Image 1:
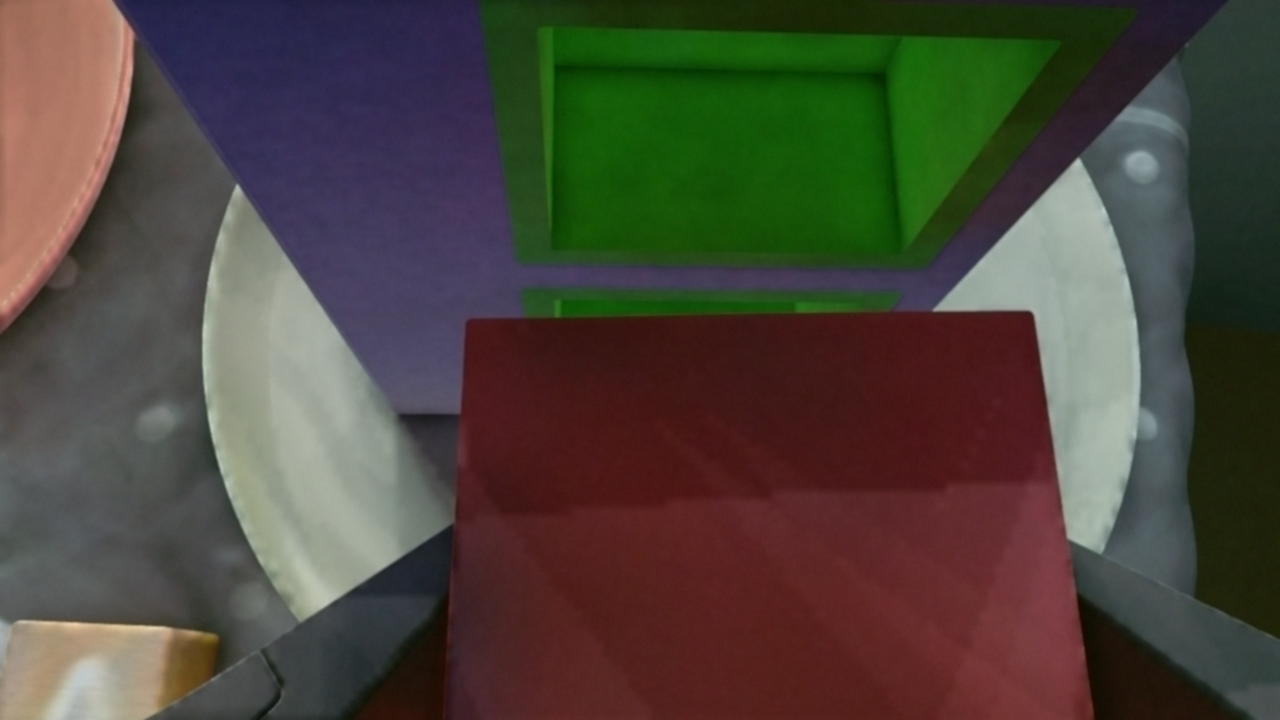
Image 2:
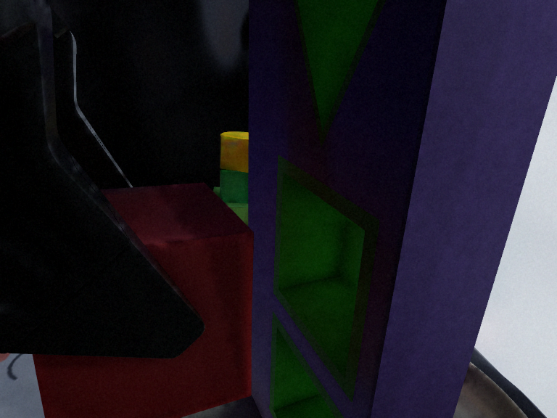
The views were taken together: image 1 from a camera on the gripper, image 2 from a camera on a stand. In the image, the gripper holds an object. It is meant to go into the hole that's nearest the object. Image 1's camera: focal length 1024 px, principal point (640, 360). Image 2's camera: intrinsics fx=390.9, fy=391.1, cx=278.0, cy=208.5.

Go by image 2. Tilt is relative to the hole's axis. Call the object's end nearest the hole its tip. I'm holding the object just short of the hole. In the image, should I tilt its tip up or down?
Up
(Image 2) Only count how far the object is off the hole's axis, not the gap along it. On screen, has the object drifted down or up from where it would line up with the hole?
Up
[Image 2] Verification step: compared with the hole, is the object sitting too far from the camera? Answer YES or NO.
YES
